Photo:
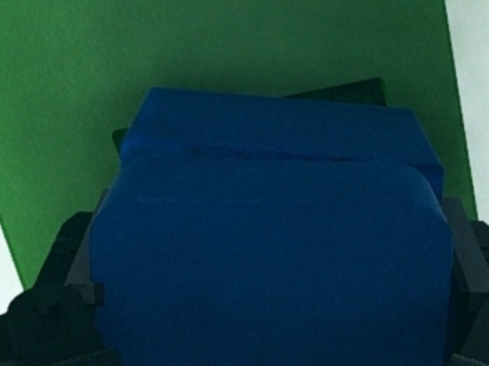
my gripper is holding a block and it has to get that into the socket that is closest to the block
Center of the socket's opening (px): (280, 218)
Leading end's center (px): (279, 209)
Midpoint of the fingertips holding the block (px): (280, 233)
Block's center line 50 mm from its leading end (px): (280, 322)
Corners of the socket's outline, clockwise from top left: (111, 130), (398, 73), (438, 299), (176, 346)
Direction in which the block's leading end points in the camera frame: [-0.01, -0.29, 0.96]
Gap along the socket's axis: 2.5 mm
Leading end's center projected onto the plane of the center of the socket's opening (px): (279, 204)
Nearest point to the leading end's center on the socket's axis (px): (280, 222)
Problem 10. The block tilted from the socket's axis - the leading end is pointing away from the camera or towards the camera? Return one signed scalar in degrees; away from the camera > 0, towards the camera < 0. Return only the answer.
1
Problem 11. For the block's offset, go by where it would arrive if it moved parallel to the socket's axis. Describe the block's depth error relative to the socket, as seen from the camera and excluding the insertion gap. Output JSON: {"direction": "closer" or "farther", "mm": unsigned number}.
{"direction": "closer", "mm": 3.6}
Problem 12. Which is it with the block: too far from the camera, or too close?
Too close to the camera, 3.6 mm.
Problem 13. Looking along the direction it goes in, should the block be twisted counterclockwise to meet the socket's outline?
Yes.
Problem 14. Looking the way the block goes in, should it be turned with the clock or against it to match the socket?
Against it
